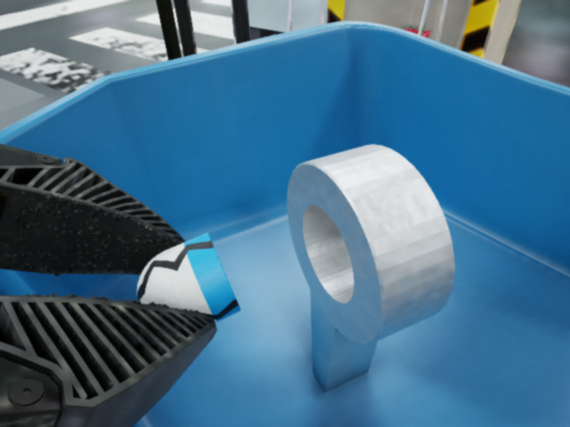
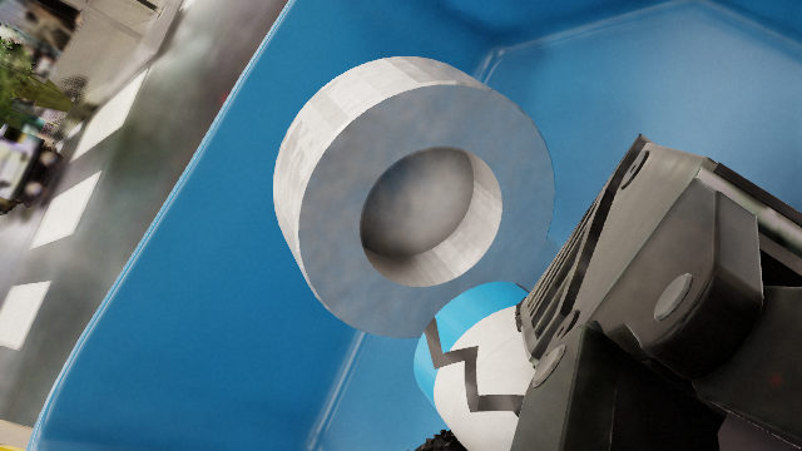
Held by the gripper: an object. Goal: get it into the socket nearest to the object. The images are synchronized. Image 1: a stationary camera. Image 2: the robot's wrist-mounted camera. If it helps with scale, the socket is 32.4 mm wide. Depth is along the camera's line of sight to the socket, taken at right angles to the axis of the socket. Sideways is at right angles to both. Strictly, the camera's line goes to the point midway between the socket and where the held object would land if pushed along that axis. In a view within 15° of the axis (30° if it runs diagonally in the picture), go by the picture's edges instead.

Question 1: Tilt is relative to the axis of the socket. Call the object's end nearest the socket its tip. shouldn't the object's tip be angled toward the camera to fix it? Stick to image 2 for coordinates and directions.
no
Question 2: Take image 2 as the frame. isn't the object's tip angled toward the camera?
yes
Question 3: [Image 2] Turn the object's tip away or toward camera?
away
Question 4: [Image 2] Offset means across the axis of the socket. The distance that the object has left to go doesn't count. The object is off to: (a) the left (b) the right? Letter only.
a
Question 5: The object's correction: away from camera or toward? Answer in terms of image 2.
Toward the camera.
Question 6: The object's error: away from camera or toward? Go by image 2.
Away from the camera.
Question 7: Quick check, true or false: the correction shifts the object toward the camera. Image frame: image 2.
True
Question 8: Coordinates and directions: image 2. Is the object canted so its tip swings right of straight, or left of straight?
Left
